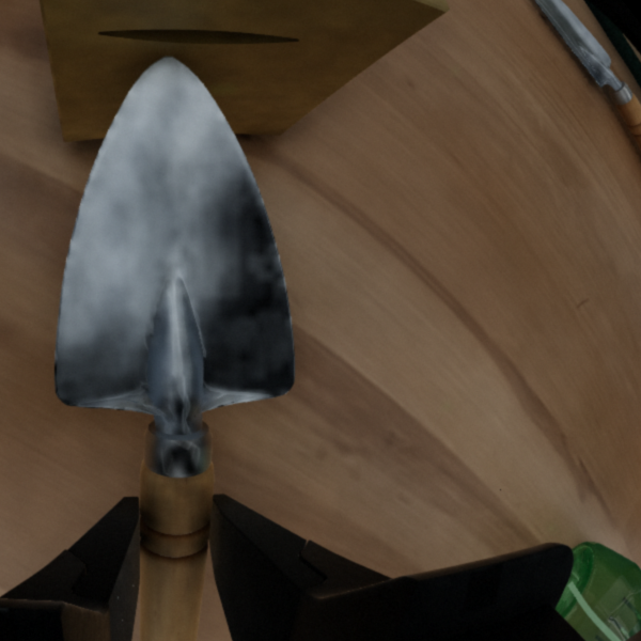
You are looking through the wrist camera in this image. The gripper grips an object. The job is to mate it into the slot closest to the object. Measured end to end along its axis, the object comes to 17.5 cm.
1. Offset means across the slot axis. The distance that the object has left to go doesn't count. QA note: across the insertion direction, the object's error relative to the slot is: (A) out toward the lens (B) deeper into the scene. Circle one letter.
B
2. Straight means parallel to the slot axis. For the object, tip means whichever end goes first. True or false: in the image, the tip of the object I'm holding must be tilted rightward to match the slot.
False
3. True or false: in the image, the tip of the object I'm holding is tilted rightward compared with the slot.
True
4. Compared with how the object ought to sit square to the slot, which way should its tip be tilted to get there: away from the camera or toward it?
Away from the camera
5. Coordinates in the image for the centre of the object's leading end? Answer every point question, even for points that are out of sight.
(168, 56)
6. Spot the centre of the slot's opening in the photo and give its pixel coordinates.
(201, 37)
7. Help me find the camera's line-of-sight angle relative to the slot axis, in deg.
58
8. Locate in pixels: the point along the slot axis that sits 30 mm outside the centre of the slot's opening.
(226, 175)
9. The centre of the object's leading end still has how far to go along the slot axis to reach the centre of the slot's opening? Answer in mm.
1.3 mm
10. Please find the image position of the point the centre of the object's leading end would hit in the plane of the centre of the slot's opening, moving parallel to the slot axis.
(167, 51)
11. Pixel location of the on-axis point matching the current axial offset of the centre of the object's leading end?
(203, 42)
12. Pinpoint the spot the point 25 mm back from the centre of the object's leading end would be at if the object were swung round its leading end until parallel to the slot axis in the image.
(185, 165)
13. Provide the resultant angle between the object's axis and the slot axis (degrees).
8
